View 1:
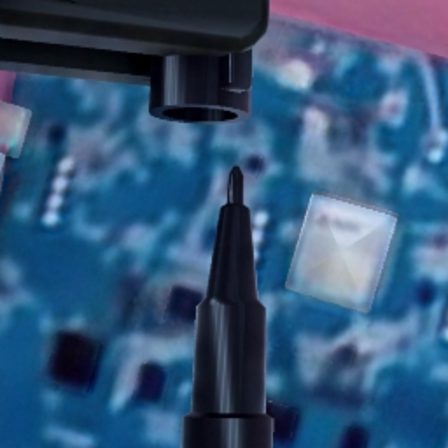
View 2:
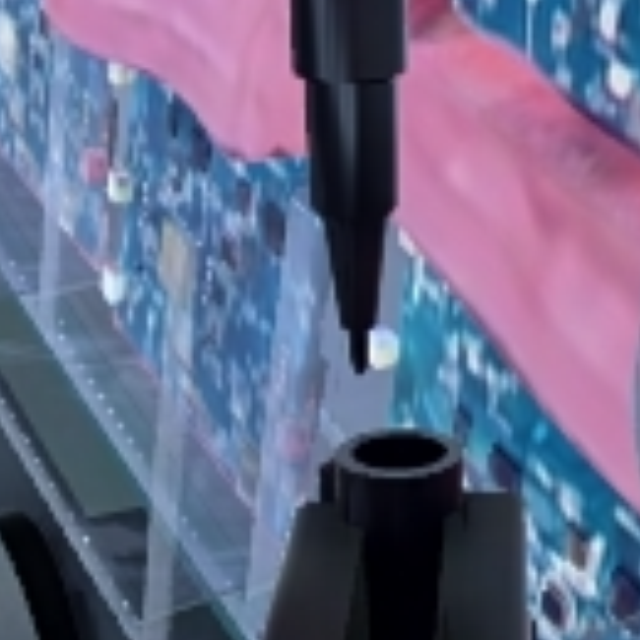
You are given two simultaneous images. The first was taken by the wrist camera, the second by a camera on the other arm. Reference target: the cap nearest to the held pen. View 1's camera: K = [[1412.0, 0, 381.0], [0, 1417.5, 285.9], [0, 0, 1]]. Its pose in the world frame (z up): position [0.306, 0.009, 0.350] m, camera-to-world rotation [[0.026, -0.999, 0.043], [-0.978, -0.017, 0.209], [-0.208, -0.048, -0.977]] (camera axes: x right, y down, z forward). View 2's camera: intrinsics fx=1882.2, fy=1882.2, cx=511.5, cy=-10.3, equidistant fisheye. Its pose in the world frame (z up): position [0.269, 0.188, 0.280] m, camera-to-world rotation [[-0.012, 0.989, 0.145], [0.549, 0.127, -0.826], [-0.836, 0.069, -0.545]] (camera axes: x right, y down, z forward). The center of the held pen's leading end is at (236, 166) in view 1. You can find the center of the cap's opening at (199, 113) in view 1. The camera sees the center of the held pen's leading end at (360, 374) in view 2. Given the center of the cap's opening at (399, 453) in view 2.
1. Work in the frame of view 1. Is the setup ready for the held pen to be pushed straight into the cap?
No. Shift the held pen 4 mm left and 2 mm to the far side. Then push it straight in.
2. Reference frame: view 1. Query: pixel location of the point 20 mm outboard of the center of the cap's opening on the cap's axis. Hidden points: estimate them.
(191, 299)
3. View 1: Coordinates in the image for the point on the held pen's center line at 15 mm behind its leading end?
(231, 307)
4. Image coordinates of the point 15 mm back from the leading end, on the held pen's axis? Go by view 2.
(354, 205)
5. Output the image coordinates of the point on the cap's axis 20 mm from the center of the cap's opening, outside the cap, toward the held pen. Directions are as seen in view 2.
(391, 227)
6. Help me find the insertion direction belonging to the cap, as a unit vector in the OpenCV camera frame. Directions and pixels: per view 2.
[0.02, 0.99, 0.16]
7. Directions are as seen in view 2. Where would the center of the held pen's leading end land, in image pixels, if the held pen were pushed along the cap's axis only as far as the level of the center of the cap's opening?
(363, 437)
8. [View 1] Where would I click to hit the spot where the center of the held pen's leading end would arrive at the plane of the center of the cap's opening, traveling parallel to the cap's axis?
(238, 111)
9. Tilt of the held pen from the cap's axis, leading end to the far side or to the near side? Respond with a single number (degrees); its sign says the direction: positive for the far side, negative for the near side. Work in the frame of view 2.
0
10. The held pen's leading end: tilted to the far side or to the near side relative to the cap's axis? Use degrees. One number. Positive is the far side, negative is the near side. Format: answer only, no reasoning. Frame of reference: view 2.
0
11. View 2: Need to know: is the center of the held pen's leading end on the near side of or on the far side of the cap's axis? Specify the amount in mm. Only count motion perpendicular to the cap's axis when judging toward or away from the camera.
4 mm to the far side
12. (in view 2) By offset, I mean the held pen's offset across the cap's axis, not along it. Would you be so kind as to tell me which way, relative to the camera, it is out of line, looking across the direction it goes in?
Away from the camera
